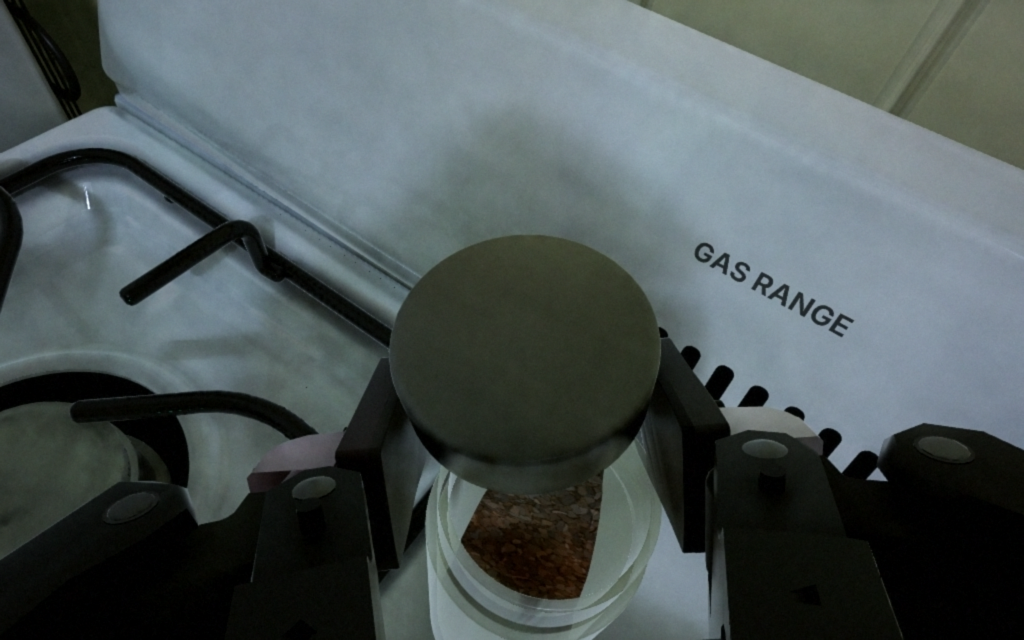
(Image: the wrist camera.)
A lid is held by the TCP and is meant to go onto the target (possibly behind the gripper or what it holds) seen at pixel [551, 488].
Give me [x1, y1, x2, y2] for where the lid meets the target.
[220, 20, 840, 640]
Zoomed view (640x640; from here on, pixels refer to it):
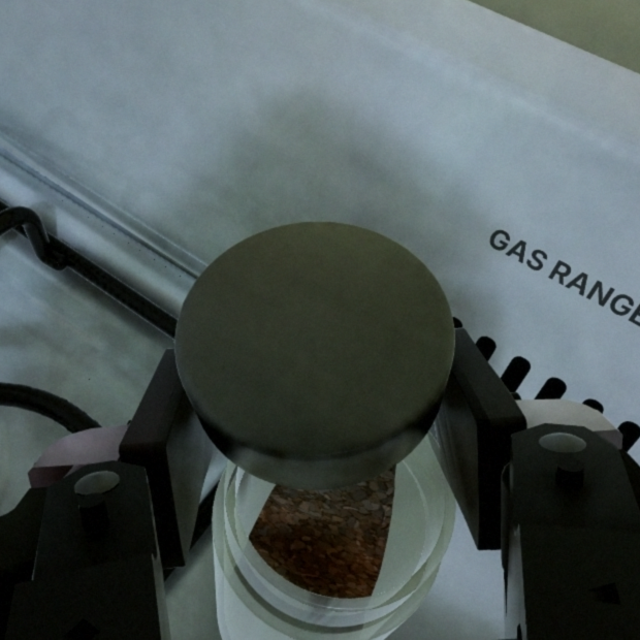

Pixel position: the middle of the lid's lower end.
(316, 367)

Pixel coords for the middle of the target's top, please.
(341, 483)

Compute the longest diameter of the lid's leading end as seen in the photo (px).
253 px

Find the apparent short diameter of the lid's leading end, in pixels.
223 px

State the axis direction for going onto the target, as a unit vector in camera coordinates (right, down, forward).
[-0.10, 0.60, 0.80]

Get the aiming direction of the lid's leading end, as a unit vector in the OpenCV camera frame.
[0.06, 0.56, 0.83]

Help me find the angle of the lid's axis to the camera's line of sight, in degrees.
28.8°

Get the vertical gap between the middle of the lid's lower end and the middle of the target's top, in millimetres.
5 mm

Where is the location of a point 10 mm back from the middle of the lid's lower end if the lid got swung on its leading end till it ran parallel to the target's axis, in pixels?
(323, 334)

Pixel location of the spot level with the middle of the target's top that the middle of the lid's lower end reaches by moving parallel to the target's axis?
(313, 383)

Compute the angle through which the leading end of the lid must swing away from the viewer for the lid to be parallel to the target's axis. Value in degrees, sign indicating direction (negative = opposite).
-5.4

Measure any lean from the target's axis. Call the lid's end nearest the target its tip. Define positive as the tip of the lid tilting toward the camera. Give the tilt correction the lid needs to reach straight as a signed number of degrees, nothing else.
5.4

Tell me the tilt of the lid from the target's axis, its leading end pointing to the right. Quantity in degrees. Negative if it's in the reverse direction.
7.9

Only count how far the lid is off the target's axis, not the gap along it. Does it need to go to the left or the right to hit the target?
right

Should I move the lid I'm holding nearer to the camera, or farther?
I should move it nearer.
